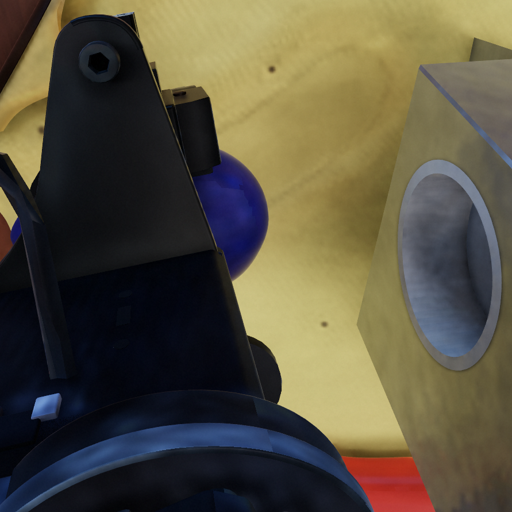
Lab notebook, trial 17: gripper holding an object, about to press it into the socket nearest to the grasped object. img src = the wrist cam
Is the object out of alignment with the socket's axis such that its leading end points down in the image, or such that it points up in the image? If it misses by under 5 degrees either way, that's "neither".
neither

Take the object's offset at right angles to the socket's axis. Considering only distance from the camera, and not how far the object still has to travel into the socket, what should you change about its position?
Move it closer to the camera

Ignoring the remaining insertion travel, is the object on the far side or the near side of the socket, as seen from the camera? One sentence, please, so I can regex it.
It is on the far side.
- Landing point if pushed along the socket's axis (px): (384, 199)
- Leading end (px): (267, 211)

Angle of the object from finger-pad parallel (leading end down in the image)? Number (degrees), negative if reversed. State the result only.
5.9
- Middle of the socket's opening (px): (440, 265)
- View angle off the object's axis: 79.8 degrees
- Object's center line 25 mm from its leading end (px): (168, 222)
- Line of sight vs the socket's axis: 62.7 degrees

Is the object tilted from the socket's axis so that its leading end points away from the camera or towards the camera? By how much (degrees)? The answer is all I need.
1.0 degrees towards

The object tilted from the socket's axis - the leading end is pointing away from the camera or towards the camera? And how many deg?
1.0 degrees towards
